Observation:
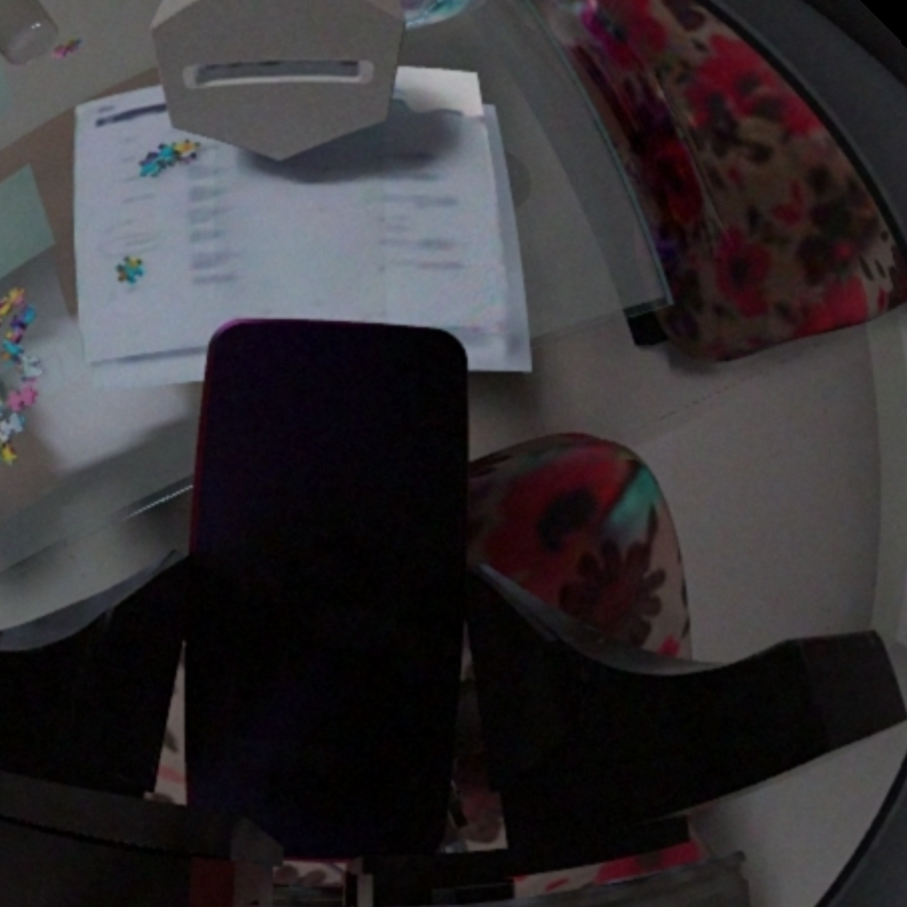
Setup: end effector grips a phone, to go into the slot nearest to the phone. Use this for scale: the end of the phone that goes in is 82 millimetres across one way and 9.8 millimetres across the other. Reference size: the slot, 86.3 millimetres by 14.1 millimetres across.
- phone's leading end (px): (340, 324)
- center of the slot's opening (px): (277, 71)
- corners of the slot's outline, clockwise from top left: (191, 66), (364, 61), (361, 82), (195, 87)
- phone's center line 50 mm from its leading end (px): (331, 475)
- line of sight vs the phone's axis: 62°
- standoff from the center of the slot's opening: 172 mm
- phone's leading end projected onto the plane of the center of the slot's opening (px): (324, 55)
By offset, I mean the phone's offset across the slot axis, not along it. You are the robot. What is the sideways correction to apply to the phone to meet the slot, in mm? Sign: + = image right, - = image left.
-23 mm
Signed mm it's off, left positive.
-23 mm
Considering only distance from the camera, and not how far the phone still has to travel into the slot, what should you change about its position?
Move it farther from the camera
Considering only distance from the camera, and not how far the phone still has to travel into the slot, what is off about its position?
It is too close to the camera
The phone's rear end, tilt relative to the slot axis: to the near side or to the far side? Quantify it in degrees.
far side, 4°
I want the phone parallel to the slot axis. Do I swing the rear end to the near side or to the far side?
near side
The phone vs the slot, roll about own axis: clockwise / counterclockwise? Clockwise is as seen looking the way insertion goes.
counterclockwise
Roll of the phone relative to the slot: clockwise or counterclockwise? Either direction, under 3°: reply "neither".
neither
